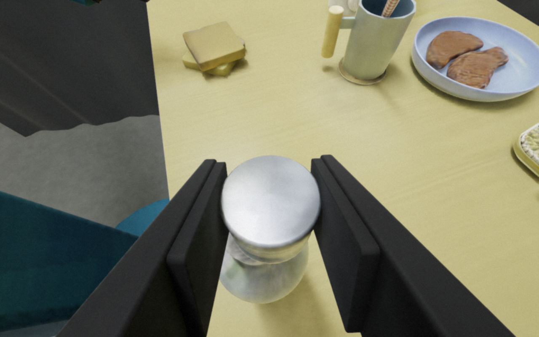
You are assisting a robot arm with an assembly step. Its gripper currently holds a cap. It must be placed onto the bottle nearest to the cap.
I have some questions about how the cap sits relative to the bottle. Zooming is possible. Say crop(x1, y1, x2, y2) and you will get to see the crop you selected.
crop(200, 150, 380, 330)
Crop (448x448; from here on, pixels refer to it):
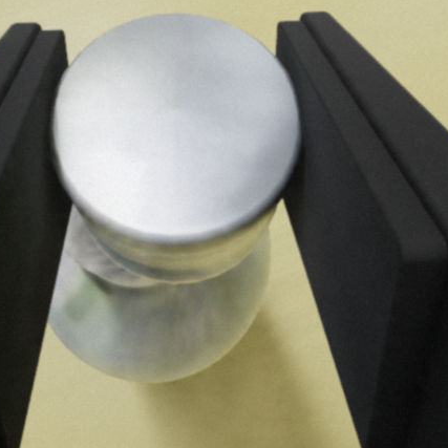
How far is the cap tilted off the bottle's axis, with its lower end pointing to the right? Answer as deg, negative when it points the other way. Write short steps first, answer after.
Lower end at (176, 178)
20 mm back along its center line: (175, 118)
If it were straight, that would be at (171, 135)
The difference has a component of 3.8 px to the right
At about 8.75 px/mm, that's 3.8 / 8.75 = 0.4 mm
Its top leans asin(0.4 / 20) = 1° that way, so its lower end points to the left
Answer: -1
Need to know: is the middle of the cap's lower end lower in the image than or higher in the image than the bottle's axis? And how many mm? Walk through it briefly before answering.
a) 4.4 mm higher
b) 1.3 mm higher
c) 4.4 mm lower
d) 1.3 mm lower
Lower end at (176, 178), bottle at (125, 194)
Gap along the axis ≈ 15.9 mm
Pushed straight on, it lands at (179, 201)
Its miss has a component of 7.7 px toward the bottom of the picture
Scale that way ≈ 5.88 px/mm
Offset = 7.7 / 5.88 = 1.3 mm
Answer: d
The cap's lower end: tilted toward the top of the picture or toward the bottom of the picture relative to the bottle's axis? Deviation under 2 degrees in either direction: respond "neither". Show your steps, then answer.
Lower end at (176, 178)
20 mm back along its center line: (175, 118)
If it were straight, that would be at (171, 135)
The difference has a component of 16.9 px toward the top of the picture
At about 8.37 px/mm, that's 16.9 / 8.37 = 2.0 mm
Its top leans asin(2.0 / 20) = 6° that way, so its lower end points toward the bottom of the picture
Answer: down
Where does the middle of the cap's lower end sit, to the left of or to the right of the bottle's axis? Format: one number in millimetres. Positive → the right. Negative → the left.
9.4
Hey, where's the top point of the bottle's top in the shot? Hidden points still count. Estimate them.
(128, 119)
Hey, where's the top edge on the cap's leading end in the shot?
(176, 91)
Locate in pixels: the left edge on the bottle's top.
(47, 194)
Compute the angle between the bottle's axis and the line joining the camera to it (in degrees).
14 degrees
